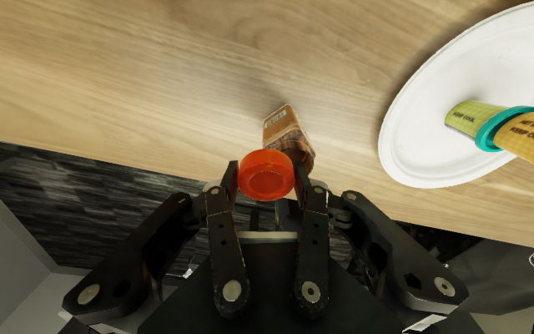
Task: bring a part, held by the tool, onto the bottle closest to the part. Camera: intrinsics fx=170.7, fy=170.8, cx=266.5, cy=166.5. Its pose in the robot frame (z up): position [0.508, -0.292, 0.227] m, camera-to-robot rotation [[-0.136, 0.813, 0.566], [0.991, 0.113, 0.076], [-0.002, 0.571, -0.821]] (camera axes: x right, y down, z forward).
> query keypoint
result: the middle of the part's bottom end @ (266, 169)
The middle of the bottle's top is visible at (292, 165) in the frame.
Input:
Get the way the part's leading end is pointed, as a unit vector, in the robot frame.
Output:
[-0.13, -0.05, -0.99]
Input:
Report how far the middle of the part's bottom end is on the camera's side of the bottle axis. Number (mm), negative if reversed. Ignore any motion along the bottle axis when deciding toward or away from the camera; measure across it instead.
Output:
4.6
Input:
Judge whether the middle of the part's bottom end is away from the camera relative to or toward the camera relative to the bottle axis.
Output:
Toward
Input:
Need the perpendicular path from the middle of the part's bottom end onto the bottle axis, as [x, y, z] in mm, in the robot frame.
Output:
[-1.5, 23.1, 0.0]
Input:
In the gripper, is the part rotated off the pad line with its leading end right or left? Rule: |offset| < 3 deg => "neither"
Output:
neither
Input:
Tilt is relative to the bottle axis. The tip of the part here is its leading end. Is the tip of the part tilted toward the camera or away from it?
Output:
toward
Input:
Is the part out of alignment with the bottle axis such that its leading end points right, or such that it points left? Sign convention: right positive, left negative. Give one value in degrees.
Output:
-0.7
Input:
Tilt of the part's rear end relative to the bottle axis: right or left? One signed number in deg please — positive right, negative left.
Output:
0.7
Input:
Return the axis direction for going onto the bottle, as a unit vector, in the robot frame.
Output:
[0.00, 0.00, -1.00]
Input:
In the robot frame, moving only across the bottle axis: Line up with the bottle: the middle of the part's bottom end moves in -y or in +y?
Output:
+y
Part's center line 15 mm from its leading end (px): (266, 183)
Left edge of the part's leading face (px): (239, 172)
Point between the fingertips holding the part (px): (265, 168)
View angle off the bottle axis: 35.3 deg
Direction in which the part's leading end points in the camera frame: [-0.03, -0.68, 0.73]
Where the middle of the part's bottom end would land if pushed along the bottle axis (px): (266, 164)
